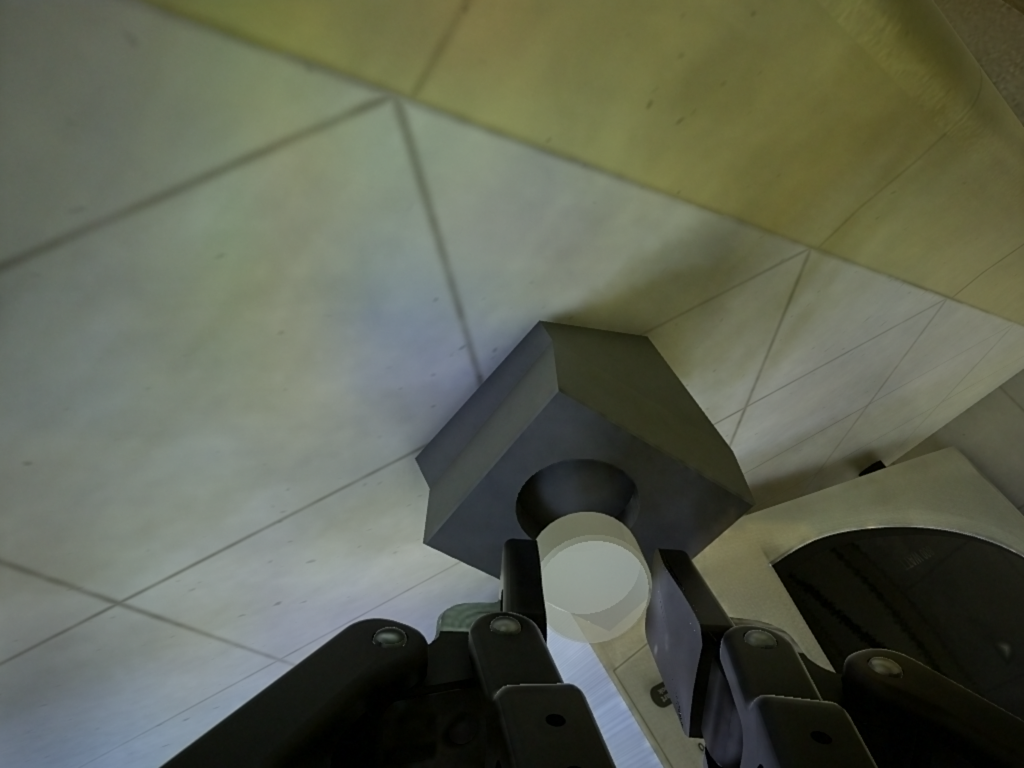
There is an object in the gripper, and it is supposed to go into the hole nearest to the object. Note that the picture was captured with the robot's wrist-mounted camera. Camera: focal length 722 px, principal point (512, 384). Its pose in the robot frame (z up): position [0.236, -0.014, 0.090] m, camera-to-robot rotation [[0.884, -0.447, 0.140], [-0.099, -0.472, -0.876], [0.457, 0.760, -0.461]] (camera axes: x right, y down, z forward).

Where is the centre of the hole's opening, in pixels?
(577, 507)
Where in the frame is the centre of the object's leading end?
(584, 563)
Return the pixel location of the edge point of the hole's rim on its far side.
(583, 551)
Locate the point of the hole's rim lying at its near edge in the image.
(571, 459)
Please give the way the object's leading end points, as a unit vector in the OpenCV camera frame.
[-0.04, -0.25, 0.97]
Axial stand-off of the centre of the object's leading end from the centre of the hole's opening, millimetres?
7.7 mm
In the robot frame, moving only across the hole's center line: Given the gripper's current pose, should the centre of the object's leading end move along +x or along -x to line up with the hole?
+x
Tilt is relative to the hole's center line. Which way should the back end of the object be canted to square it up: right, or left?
It should be canted left.
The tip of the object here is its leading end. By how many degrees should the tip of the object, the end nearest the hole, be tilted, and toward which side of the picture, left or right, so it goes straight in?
4° to the right
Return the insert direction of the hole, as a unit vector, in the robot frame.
[0.35, -0.48, -0.80]
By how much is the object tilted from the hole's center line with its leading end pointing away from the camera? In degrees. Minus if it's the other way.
18
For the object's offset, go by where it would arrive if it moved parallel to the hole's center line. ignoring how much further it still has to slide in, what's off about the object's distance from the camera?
it's too far
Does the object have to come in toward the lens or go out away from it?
in
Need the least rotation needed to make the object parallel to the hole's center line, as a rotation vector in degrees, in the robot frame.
[16, -3, 9]
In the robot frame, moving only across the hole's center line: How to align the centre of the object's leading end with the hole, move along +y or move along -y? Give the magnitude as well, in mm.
+y, 9.7 mm
